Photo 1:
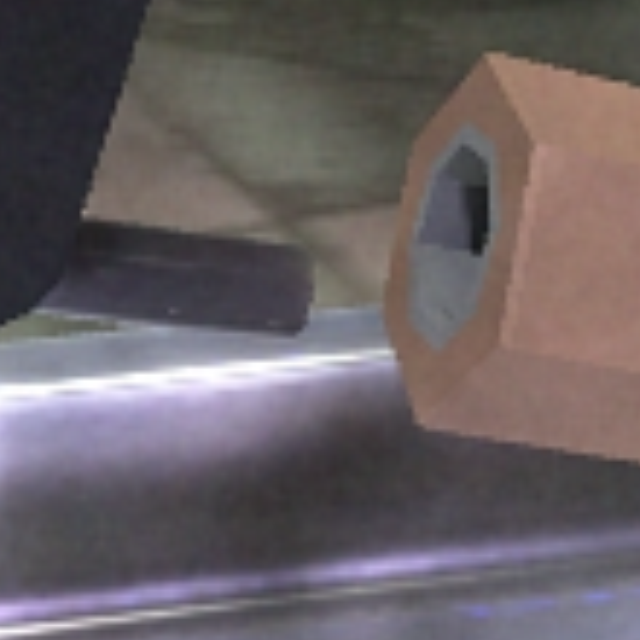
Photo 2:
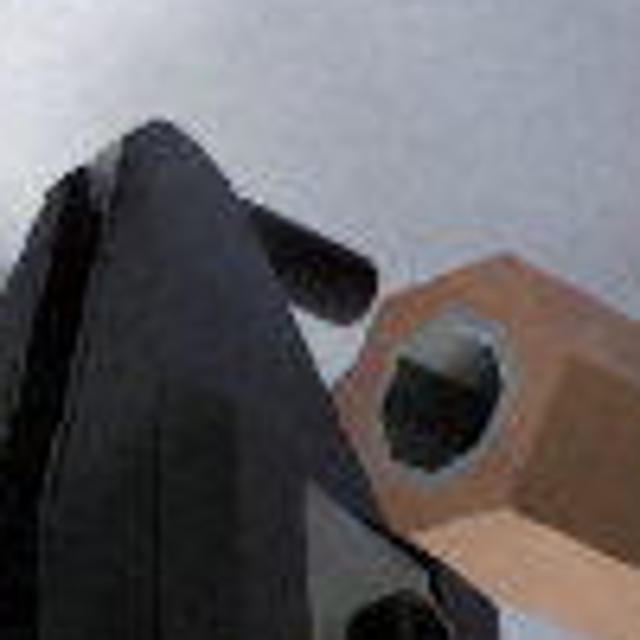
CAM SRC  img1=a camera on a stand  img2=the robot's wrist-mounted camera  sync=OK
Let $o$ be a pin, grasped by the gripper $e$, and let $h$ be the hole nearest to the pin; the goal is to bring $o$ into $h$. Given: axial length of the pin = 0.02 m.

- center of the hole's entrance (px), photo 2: x=440, y=398
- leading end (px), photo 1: x=300, y=294
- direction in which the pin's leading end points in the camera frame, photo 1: [0.90, 0.20, 0.39]
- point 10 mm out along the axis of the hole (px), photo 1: x=273, y=199
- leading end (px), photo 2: x=354, y=293
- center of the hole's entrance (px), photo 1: x=451, y=234
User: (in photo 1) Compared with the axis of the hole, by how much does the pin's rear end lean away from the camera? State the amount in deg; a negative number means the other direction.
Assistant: -2
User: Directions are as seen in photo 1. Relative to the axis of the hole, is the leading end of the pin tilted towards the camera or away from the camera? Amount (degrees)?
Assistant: away, 2 degrees
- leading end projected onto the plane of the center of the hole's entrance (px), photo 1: x=424, y=316
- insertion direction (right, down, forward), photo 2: [0.76, 0.35, 0.55]
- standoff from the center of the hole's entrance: 7 mm
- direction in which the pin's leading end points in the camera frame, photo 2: [0.80, 0.35, 0.50]
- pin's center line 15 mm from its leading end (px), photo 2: x=169, y=205
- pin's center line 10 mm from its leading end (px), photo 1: x=113, y=271
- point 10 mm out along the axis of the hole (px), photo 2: x=329, y=344
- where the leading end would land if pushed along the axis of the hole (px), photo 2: x=431, y=332
